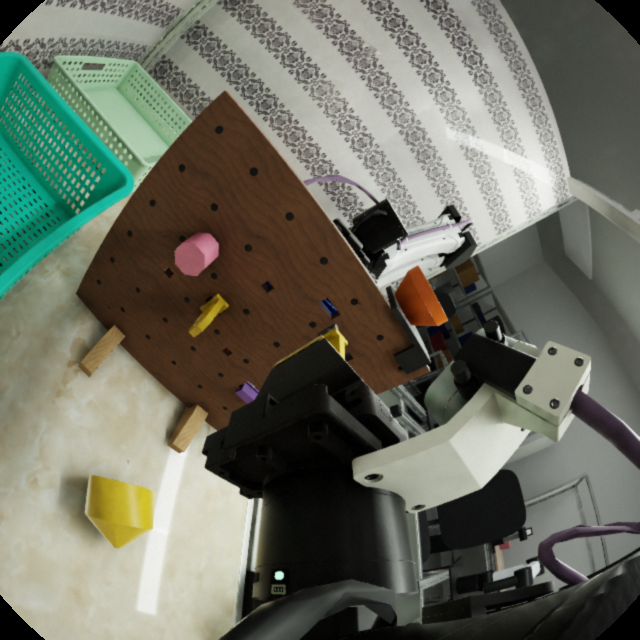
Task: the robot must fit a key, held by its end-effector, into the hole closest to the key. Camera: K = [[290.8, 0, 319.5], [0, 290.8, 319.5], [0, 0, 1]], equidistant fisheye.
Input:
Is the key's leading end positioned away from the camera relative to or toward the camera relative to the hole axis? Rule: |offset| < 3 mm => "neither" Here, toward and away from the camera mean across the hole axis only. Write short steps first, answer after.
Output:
Leading end at (327, 330), hole at (329, 309)
Gap along the axis ≈ 21.9 mm
Pushed straight in, it lands at (330, 313)
Its miss has a component of 4.8 px away from the camera
Scale that way ≈ 1.08 px/mm
Offset = 4.8 / 1.08 = 4.4 mm
=> Away

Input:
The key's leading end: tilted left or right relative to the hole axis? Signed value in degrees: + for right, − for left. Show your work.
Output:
Leading end at (327, 330)
10 mm back along its center line: (327, 338)
If it were straight, that would be at (326, 338)
The difference has a component of 1.0 px right
At about 1.43 px/mm, that's 1.0 / 1.43 = 0.7 mm
Its rear end leans asin(0.7 / 10) = 4° that way, so its leading end points left
=> -4
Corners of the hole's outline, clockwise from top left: (317, 303), (327, 297), (340, 314), (331, 319)
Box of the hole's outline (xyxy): [317, 297, 340, 319]
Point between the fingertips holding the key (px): (325, 357)
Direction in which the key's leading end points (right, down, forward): [0.04, -0.55, 0.83]
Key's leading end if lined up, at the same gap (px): (326, 324)
